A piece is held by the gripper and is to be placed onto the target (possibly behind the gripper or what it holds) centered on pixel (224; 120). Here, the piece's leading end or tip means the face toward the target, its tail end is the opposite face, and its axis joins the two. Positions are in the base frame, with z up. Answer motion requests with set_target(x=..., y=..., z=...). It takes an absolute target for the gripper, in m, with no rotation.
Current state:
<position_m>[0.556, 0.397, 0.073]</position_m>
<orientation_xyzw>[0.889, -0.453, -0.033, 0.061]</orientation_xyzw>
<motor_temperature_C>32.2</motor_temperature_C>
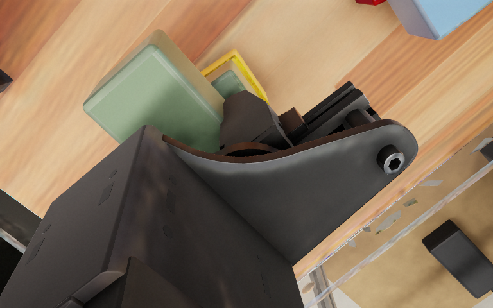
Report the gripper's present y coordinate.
0.397 m
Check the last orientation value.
[0.889, -0.453, -0.033, 0.061]
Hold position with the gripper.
set_target(x=0.556, y=0.397, z=0.073)
